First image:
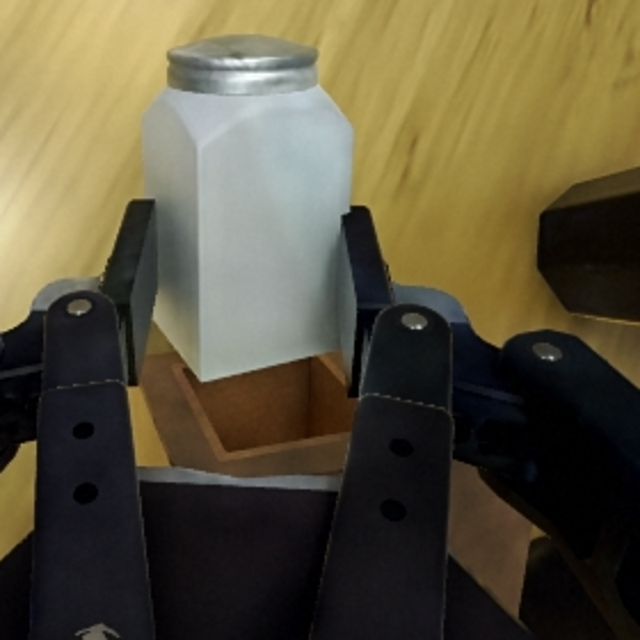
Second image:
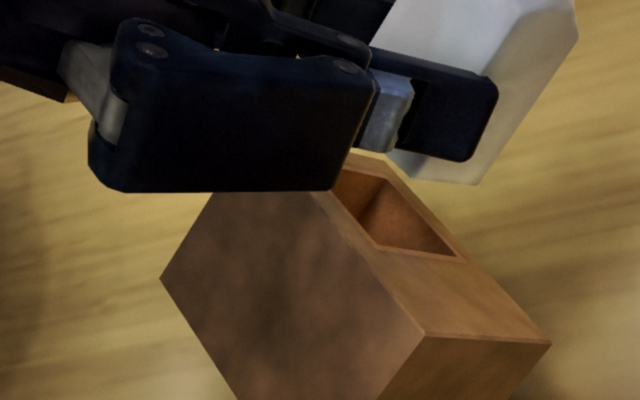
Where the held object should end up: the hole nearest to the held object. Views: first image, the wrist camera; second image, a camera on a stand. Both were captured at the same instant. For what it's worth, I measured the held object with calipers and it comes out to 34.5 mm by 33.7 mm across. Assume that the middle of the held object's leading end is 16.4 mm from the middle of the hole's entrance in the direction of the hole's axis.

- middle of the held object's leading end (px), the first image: (240, 331)
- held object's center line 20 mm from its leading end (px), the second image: (443, 87)
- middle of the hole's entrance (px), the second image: (382, 209)

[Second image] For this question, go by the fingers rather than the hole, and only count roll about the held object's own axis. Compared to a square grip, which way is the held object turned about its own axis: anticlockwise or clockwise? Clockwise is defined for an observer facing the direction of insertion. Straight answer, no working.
anticlockwise
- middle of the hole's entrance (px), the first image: (274, 395)

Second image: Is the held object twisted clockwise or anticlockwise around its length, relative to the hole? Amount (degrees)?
6° anticlockwise
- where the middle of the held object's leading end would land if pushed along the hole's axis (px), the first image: (238, 393)
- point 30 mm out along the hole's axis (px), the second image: (443, 122)
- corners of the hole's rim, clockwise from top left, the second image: (305, 160), (386, 178), (458, 257), (377, 244)

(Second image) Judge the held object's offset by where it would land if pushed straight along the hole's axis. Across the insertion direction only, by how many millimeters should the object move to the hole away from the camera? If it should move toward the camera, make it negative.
-7.0 mm

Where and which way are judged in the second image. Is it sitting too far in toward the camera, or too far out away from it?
Too far out away from it
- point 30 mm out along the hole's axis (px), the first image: (279, 278)

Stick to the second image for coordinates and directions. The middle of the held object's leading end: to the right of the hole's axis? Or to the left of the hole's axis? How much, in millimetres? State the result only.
4.7 mm left

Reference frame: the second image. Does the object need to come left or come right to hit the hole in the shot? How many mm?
Right, 4.7 mm
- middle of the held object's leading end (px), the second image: (405, 147)

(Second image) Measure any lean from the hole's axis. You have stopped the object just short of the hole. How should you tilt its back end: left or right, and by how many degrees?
Right, 2°
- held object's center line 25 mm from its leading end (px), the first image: (241, 230)
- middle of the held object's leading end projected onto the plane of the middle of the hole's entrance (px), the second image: (373, 193)
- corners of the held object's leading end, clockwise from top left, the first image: (147, 314), (271, 289), (344, 350), (200, 384)
